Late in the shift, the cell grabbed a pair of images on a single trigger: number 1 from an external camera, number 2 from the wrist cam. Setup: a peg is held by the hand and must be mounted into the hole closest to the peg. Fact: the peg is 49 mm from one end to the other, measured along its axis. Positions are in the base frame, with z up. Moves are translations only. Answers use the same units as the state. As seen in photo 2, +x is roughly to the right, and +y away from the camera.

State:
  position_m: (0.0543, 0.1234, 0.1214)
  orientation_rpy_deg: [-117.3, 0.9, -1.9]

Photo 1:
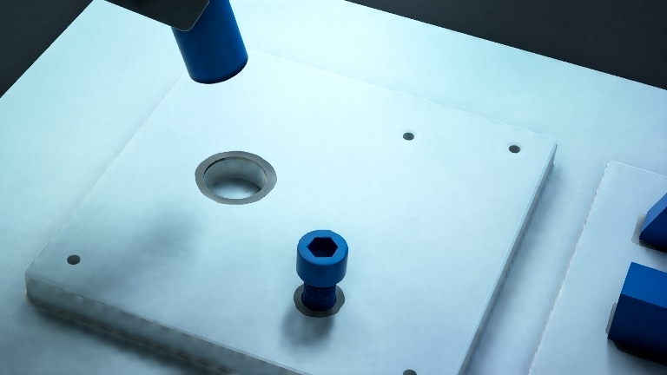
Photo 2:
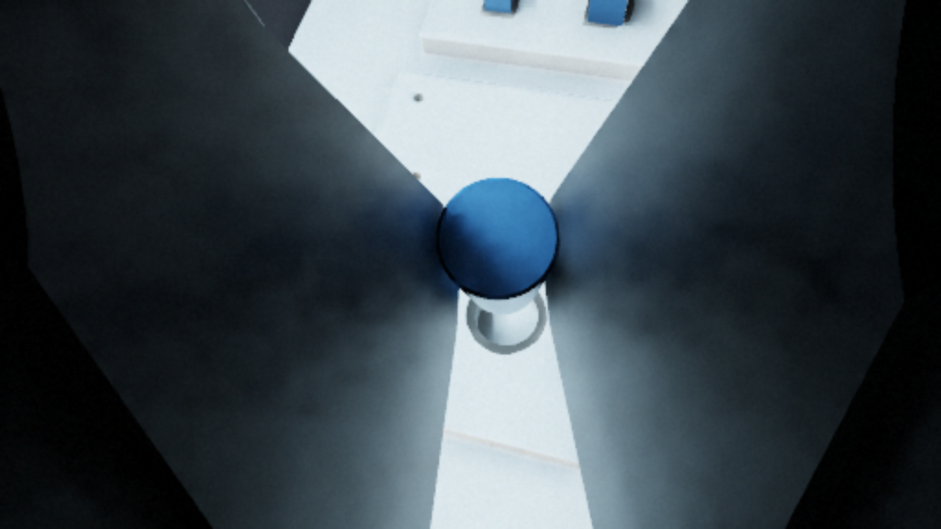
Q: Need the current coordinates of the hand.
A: (0.0543, 0.1234, 0.1214)
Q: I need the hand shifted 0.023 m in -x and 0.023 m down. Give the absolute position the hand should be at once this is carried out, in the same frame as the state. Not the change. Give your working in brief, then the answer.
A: Now at (0.0543, 0.1234, 0.1214)
Move by (-0.0230, 0.0000, -0.0230)
x: 0.0543 - 0.0230 = 0.0313
y: 0.1234 + 0.0000 = 0.1234
z: 0.1214 - 0.0230 = 0.0984
So: (0.0313, 0.1234, 0.0984)
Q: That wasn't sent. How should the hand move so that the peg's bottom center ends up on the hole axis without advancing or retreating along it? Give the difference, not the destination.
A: (-0.0002, 0.0046, 0.0000)
